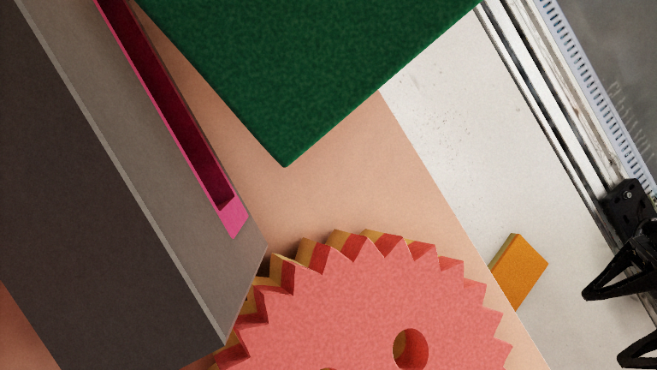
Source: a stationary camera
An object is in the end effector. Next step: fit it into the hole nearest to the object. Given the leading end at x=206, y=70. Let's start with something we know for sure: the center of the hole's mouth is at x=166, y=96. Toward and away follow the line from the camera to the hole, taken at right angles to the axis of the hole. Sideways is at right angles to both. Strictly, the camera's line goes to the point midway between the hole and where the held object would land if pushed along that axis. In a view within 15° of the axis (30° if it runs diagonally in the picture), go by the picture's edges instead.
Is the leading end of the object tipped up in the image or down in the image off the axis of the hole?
Down
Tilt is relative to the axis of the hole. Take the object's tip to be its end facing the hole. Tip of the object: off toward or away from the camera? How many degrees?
Away, 3°
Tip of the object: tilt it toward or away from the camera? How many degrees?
Toward, 3°
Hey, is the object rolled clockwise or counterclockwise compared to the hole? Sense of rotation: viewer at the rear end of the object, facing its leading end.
Counterclockwise
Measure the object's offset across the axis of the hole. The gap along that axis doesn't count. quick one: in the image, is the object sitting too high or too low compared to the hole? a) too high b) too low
a
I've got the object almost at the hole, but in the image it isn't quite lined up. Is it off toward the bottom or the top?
top
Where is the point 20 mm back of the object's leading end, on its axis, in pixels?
x=259, y=20
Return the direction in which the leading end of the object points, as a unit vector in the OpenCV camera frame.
[-0.76, 0.62, 0.19]
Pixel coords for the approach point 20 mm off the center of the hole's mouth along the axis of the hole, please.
x=228, y=61
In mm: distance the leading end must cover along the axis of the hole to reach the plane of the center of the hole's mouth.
13.3 mm
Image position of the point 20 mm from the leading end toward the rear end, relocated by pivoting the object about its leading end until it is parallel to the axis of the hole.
x=269, y=34
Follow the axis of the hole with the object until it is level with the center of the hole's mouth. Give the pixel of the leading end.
x=164, y=93
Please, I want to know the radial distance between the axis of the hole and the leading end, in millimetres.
0.8 mm
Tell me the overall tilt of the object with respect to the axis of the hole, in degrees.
13°
